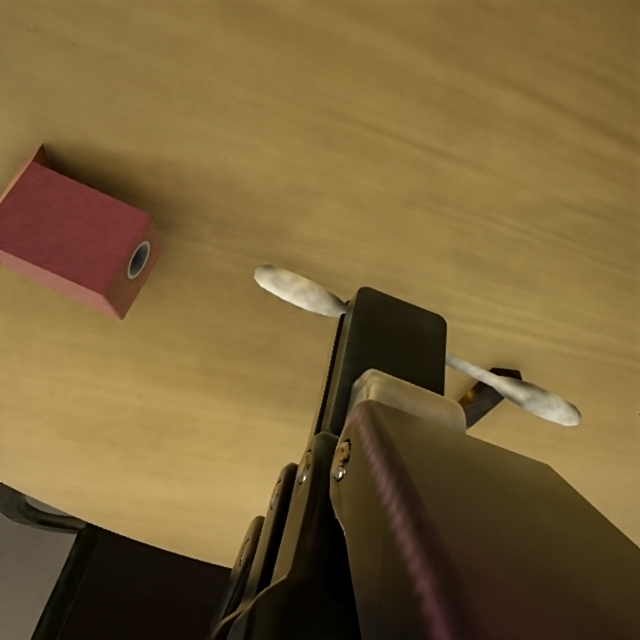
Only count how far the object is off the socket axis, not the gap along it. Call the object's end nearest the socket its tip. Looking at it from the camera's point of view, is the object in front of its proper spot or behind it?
front
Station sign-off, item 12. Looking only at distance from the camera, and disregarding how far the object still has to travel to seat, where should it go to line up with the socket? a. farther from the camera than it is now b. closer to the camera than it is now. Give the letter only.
a
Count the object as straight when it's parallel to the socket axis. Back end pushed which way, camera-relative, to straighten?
Toward the camera.
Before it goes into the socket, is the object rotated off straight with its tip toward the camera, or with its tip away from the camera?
It's rotated with its tip toward the camera.
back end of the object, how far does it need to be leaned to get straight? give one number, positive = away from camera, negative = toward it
-4°
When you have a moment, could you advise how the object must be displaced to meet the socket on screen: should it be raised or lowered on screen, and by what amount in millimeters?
Lowered, 8.4 mm
